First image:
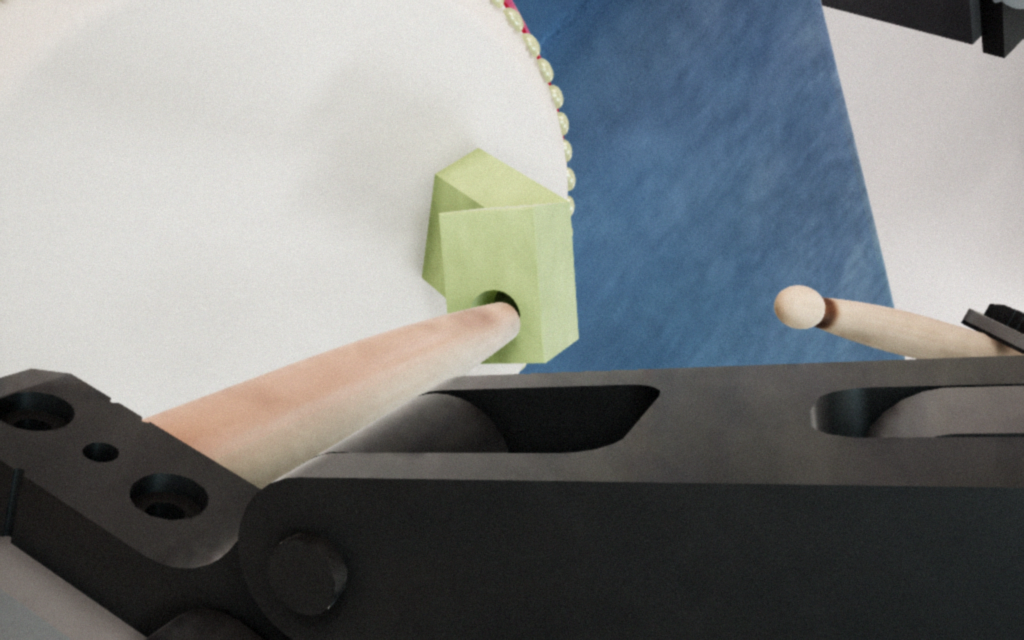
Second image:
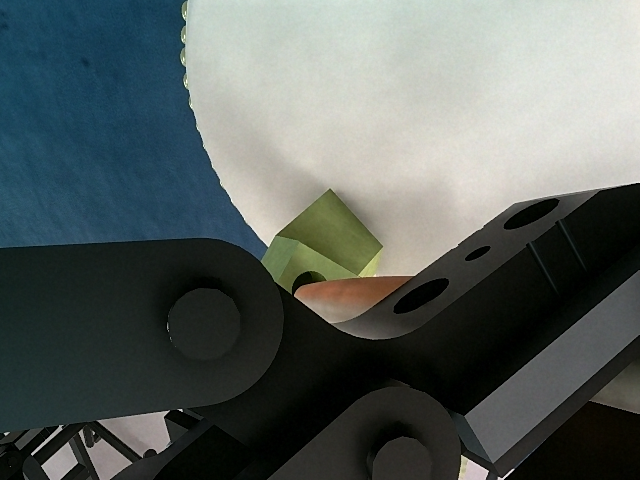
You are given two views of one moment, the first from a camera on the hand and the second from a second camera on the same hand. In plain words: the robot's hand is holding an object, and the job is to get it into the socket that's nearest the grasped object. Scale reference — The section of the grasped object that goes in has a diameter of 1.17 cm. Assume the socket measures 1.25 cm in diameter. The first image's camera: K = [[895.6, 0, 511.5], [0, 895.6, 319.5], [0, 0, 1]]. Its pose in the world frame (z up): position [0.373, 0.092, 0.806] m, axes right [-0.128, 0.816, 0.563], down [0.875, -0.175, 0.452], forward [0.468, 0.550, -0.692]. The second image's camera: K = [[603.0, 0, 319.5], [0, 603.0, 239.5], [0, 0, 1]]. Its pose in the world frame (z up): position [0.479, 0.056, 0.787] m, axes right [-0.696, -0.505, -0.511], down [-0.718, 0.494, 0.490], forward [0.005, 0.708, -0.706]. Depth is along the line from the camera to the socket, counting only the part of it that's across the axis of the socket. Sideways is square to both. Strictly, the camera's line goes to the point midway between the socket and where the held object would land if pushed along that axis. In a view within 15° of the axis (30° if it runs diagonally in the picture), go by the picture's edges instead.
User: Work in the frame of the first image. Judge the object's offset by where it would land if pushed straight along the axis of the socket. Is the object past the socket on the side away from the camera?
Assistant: No
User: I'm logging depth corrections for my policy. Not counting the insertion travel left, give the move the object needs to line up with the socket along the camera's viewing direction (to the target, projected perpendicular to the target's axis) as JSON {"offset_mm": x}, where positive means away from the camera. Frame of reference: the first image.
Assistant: {"offset_mm": 2.7}
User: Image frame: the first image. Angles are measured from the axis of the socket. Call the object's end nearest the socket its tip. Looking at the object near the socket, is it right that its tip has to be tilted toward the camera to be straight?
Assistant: No
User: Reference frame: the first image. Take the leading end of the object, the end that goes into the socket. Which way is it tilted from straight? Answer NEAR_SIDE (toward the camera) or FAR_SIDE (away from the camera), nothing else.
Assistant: NEAR_SIDE
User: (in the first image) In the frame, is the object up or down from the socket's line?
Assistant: It's down from the line in the frame.
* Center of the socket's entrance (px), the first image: (494, 316)
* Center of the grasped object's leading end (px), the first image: (504, 320)
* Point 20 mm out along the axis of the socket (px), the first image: (463, 331)
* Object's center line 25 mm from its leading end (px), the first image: (453, 344)
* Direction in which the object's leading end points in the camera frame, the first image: [0.41, -0.19, 0.89]
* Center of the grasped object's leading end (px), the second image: (305, 299)
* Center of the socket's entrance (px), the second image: (310, 290)
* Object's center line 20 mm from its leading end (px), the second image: (327, 302)
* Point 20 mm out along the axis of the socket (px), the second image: (330, 299)
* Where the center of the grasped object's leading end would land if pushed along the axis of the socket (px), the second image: (303, 297)
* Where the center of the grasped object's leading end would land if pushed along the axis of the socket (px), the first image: (507, 319)
